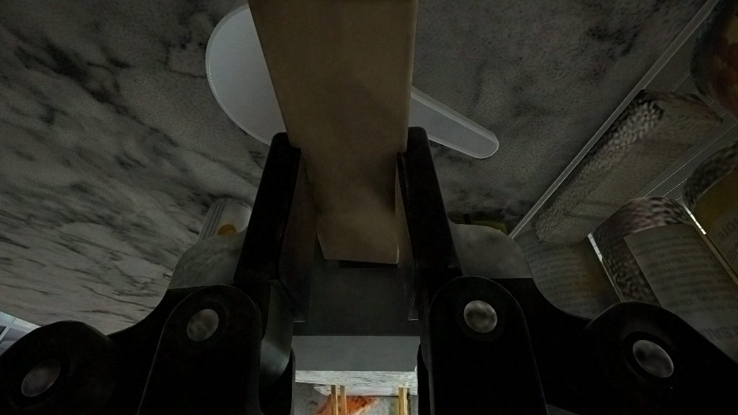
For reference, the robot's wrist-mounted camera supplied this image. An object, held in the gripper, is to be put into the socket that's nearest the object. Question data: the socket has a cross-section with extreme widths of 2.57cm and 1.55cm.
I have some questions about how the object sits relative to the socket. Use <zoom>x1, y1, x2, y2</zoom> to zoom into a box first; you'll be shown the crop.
<zoom>140, 0, 530, 390</zoom>
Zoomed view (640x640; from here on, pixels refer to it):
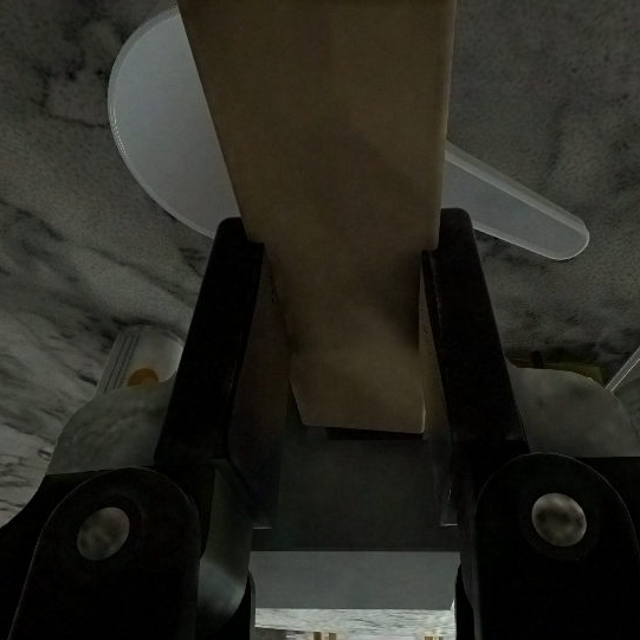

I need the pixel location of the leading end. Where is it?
[366, 400]

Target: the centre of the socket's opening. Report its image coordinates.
[368, 407]

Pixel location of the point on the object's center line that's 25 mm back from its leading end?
[358, 321]

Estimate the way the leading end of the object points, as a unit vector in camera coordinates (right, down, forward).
[0.04, 0.62, 0.78]

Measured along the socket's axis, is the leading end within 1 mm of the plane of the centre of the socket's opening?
no

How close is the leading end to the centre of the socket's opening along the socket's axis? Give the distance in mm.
5.7 mm

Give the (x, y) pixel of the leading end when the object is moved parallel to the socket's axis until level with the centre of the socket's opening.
[368, 414]

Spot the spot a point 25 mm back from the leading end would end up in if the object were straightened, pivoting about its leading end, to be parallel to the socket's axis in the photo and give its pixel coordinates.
[356, 323]

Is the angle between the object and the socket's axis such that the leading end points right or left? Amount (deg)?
0.9° left

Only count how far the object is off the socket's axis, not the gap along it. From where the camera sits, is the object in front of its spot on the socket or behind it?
in front

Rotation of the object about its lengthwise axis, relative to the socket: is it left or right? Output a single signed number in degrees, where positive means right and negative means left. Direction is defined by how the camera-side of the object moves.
-5.1

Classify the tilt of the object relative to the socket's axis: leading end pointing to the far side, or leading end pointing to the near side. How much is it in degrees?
1.0° to the near side

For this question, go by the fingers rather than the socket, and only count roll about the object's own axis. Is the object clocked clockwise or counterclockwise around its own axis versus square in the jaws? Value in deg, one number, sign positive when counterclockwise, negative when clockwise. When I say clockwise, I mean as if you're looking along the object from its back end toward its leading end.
-7.7

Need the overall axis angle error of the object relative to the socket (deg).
1.3
